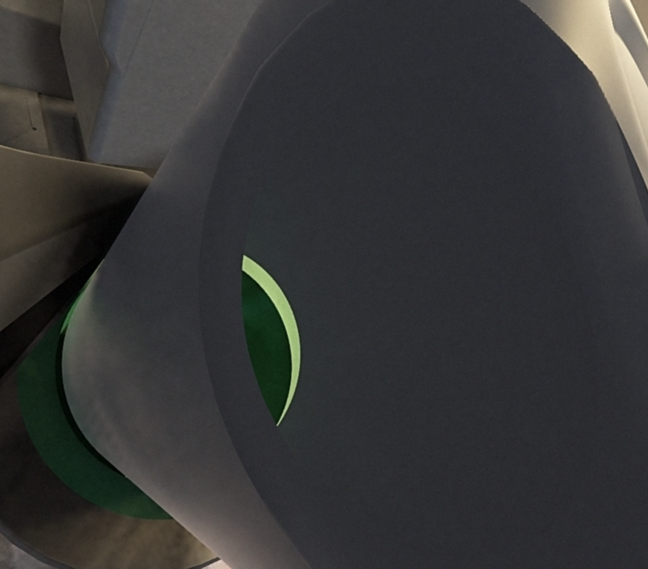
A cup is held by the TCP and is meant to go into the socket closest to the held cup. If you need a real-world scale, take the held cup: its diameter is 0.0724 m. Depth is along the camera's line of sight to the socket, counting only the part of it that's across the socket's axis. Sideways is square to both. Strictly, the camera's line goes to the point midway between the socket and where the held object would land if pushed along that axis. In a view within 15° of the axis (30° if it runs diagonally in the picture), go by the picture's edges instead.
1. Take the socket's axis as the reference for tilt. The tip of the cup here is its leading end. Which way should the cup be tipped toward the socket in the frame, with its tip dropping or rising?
dropping

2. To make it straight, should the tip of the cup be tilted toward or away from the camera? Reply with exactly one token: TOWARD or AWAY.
TOWARD

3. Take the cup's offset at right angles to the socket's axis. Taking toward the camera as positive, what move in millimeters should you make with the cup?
-0.9 mm

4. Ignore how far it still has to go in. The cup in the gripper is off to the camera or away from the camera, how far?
To the camera, 0.9 mm.

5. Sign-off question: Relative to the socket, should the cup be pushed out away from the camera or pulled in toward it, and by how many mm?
Out away from the camera, 0.9 mm
